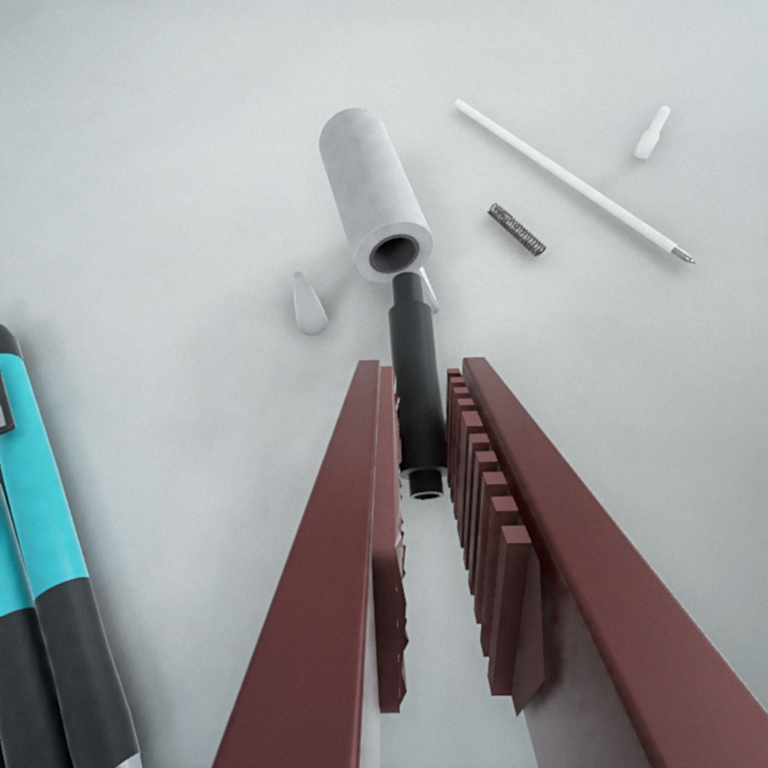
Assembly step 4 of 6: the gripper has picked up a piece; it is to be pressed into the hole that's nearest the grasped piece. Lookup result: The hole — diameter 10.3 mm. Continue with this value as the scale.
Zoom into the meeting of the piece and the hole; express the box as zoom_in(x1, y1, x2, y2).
zoom_in(300, 180, 540, 420)
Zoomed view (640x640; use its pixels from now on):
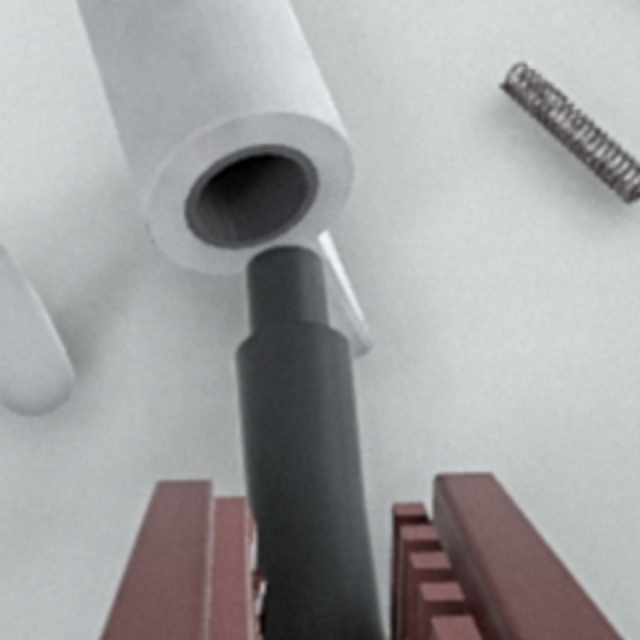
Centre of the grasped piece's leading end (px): (284,272)
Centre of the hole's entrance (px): (252,199)
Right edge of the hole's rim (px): (307,176)
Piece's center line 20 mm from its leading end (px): (303,475)
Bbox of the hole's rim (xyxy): [194, 152, 309, 242]
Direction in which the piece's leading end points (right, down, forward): [-0.05, -0.89, 0.46]
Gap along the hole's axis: 8.4 mm
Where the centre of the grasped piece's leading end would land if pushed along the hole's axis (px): (257,201)
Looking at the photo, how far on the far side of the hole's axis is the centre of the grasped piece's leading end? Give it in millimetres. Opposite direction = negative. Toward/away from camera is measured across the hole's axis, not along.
0.5
